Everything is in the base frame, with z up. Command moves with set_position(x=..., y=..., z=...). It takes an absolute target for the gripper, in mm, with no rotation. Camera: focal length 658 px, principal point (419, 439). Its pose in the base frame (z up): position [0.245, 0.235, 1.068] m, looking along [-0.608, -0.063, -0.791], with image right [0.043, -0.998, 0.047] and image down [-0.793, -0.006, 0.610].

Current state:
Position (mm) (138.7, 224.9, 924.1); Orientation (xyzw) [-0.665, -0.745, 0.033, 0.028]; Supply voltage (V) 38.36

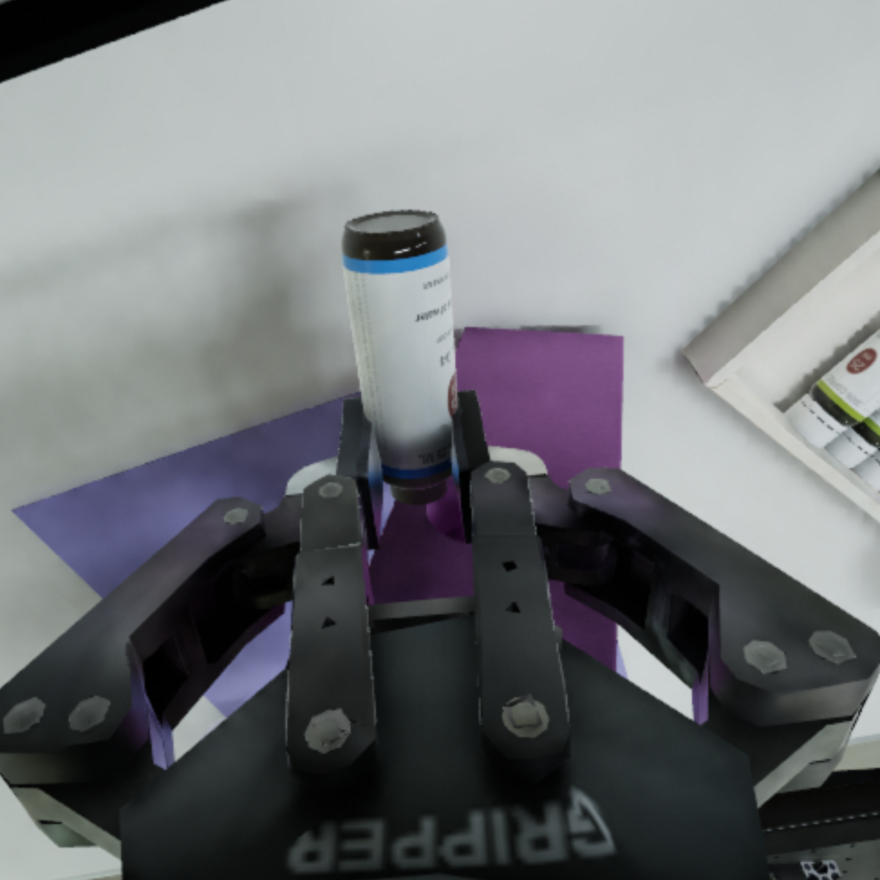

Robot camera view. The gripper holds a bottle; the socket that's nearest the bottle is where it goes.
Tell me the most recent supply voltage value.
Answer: 38.36 V
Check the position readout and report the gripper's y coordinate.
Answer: 224.9 mm
